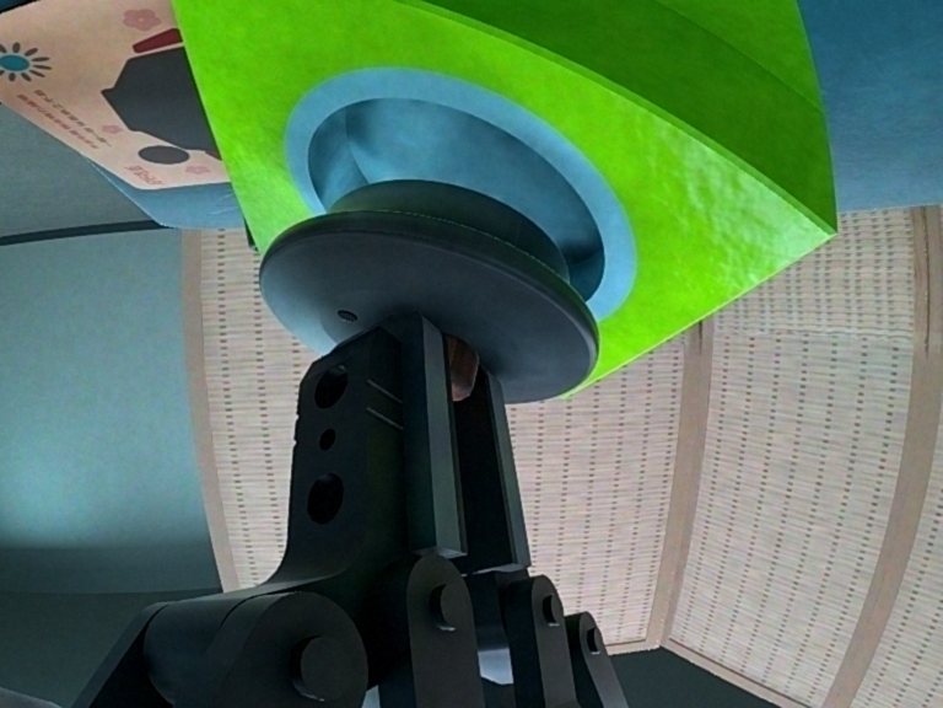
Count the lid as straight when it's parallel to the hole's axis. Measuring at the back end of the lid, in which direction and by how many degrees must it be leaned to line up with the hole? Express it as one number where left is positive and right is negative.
+9.6°
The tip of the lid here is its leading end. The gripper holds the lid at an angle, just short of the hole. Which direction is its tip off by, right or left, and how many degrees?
Left, 9.6 degrees
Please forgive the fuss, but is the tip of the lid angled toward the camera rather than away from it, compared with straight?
No
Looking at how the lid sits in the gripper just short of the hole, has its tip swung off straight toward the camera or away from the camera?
Its tip has swung 5.7° away from the camera.
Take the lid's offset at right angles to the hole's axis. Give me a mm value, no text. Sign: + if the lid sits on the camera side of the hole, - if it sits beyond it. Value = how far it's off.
-2.0
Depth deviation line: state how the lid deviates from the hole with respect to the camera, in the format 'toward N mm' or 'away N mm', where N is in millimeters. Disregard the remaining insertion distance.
away 2.0 mm
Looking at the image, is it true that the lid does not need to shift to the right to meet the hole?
Yes
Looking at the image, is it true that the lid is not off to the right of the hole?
No
